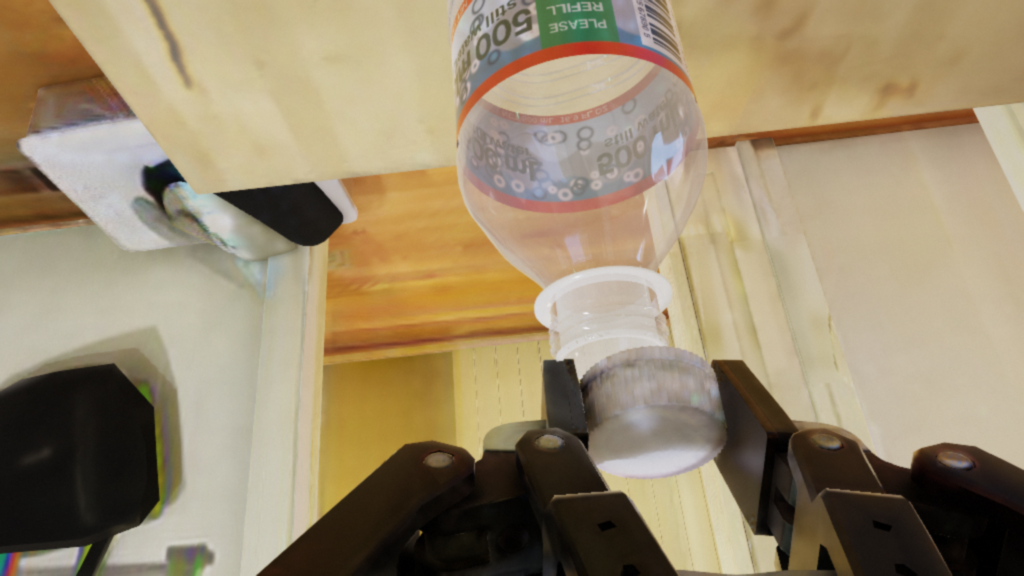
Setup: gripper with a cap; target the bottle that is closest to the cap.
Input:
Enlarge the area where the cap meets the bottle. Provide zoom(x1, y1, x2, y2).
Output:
zoom(540, 220, 820, 500)
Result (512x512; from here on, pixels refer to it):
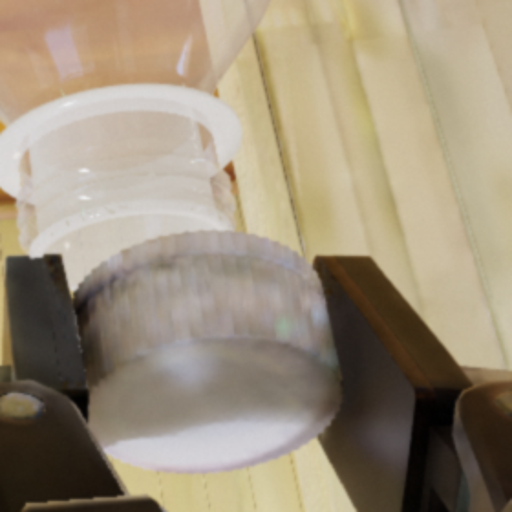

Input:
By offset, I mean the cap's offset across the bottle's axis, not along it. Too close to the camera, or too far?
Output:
Too far.

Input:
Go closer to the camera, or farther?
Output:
Closer.

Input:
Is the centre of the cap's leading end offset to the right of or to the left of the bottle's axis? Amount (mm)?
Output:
6.3 mm right

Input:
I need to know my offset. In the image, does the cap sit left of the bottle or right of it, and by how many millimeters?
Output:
Right of it, 6.3 mm

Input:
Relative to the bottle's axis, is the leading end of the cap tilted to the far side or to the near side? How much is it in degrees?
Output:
15 degrees to the far side

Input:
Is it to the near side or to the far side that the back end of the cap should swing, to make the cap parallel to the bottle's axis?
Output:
Far side

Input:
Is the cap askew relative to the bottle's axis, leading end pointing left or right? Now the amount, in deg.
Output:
1 degree right
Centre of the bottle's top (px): (131, 254)
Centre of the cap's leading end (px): (193, 306)
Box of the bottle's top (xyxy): [28, 210, 234, 293]
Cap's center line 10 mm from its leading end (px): (205, 377)
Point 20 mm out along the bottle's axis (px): (156, 413)
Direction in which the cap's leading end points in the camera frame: [-0.01, -0.73, 0.69]
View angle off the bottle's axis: 67 degrees
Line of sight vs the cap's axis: 55 degrees
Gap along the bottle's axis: 7.0 mm
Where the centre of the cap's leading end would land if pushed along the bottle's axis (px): (184, 253)
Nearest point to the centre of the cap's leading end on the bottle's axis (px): (139, 307)
